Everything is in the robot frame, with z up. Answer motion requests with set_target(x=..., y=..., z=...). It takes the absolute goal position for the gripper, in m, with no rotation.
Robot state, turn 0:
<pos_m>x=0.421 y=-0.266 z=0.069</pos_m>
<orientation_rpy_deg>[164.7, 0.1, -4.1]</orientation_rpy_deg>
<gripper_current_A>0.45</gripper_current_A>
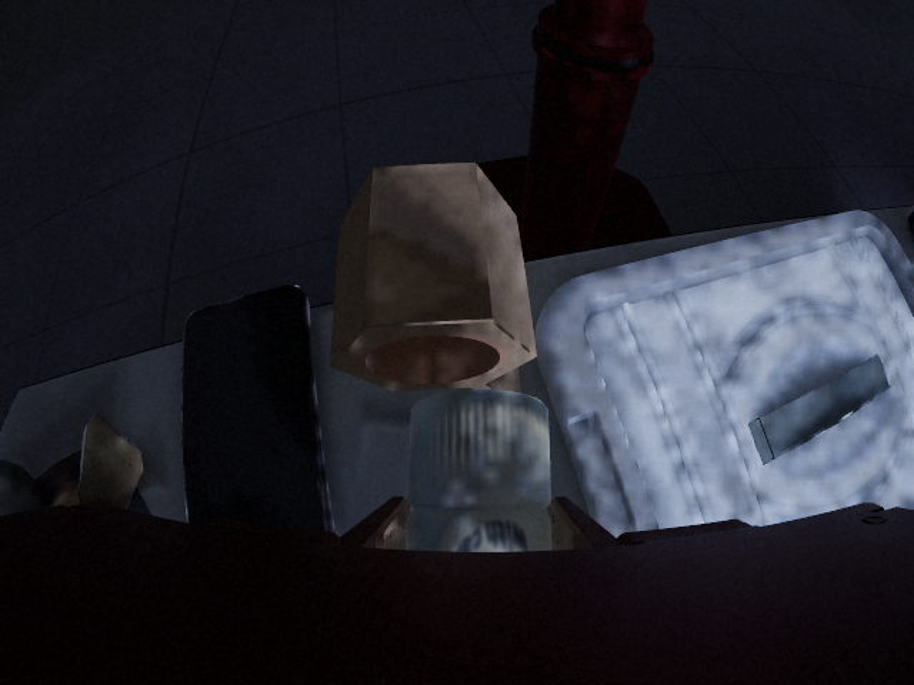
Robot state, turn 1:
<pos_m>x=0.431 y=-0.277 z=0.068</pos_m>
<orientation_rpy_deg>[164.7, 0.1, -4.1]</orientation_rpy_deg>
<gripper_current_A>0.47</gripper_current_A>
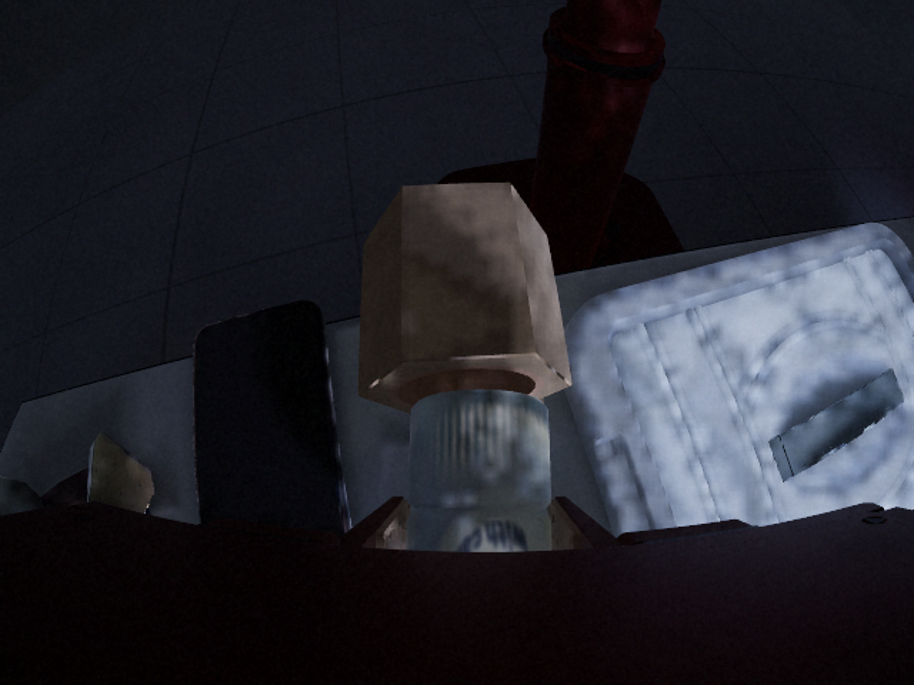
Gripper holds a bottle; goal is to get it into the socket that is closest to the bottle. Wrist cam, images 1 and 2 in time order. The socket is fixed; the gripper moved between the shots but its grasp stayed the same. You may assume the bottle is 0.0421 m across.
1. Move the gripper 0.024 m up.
set_target(x=0.431, y=-0.277, z=0.092)
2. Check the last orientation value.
[164.7, 0.1, -4.1]
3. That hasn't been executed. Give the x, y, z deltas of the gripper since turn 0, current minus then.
x=0.010 y=-0.011 z=-0.001
